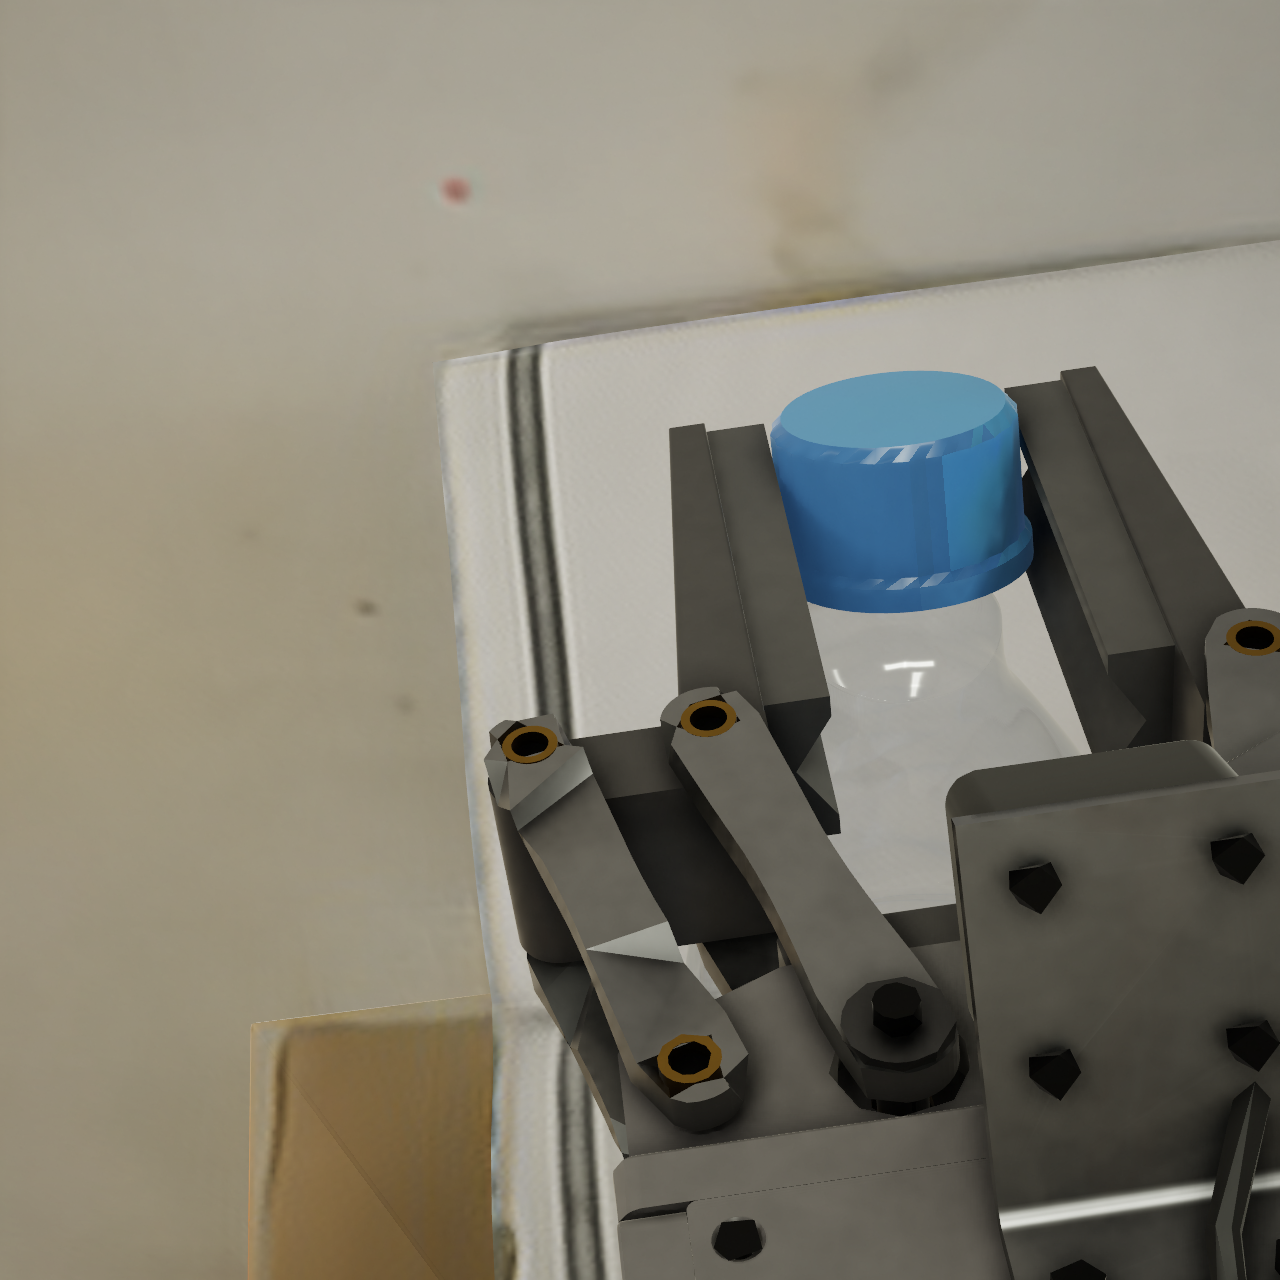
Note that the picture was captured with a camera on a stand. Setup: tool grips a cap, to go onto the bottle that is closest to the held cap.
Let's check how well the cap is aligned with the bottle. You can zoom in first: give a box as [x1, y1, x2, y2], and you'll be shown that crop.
[640, 280, 1180, 820]
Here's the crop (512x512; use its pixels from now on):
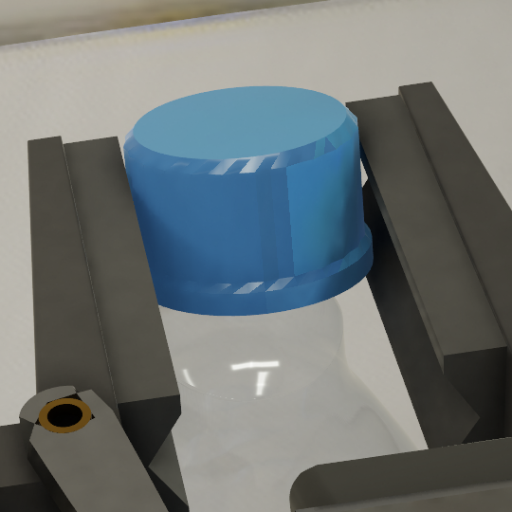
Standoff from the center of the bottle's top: 6.7 mm
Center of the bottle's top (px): [247, 326]
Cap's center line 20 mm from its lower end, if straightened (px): [243, 157]

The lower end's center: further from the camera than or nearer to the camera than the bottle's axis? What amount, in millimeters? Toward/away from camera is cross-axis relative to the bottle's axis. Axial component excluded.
Further, 4.8 mm

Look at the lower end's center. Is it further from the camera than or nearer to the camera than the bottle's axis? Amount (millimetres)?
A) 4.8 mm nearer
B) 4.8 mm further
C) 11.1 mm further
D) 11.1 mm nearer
B
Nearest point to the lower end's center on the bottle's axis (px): [244, 292]
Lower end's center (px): [251, 266]
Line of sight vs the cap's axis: 67°
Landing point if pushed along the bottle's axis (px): [254, 300]

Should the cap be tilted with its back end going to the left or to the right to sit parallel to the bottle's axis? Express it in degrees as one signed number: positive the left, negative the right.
0

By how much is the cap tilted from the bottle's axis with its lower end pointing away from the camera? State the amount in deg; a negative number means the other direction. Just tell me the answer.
-22

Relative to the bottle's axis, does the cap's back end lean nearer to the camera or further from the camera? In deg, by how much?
Further, 22°
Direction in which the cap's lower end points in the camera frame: [0.12, 0.90, 0.41]
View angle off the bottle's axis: 44°
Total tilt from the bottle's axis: 22°
